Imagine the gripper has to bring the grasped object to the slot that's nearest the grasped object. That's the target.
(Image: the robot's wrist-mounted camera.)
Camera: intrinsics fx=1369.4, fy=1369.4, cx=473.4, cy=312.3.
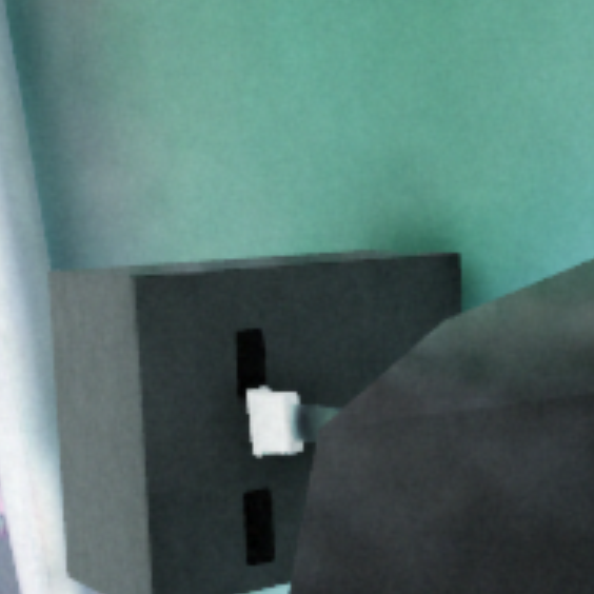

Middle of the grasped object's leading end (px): (256, 422)
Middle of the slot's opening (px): (251, 367)
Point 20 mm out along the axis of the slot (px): (303, 375)
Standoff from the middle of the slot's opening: 7 mm
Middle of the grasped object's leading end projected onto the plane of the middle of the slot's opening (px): (238, 418)
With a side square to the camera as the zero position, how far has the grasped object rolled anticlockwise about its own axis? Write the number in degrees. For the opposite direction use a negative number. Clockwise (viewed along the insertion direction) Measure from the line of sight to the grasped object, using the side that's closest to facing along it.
2
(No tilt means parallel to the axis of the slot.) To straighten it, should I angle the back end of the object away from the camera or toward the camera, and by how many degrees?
Away from the camera, 3 degrees
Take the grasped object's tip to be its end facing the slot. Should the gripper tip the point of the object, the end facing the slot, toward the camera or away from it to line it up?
Toward the camera
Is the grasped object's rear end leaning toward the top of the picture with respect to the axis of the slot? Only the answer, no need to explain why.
Yes
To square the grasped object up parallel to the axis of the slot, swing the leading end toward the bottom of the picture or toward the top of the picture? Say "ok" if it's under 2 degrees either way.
Up
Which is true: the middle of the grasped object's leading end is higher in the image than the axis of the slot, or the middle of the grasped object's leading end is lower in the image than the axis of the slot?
Lower
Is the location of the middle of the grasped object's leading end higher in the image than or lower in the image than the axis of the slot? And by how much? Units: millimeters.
Lower, 11 mm
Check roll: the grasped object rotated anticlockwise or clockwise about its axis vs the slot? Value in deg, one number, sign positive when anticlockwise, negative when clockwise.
1
